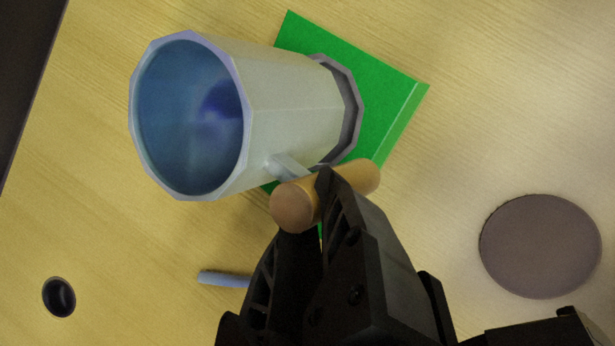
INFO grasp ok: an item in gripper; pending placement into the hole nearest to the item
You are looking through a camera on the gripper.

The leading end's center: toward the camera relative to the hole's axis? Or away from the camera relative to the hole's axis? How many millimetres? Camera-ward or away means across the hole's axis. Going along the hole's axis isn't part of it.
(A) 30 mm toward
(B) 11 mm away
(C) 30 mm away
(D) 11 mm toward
D

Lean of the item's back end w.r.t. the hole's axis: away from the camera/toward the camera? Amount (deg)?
toward, 4°

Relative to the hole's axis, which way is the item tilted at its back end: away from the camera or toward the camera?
toward

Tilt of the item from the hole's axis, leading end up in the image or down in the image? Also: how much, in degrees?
up, 2°

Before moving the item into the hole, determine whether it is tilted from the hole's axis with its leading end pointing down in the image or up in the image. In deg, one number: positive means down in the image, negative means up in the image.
-2
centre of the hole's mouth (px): [310, 114]
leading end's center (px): [293, 113]
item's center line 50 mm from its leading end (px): [250, 115]
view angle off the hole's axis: 33°
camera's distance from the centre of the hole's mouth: 31.2 cm
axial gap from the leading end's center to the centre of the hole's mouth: 40 mm
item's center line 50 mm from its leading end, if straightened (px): [246, 113]
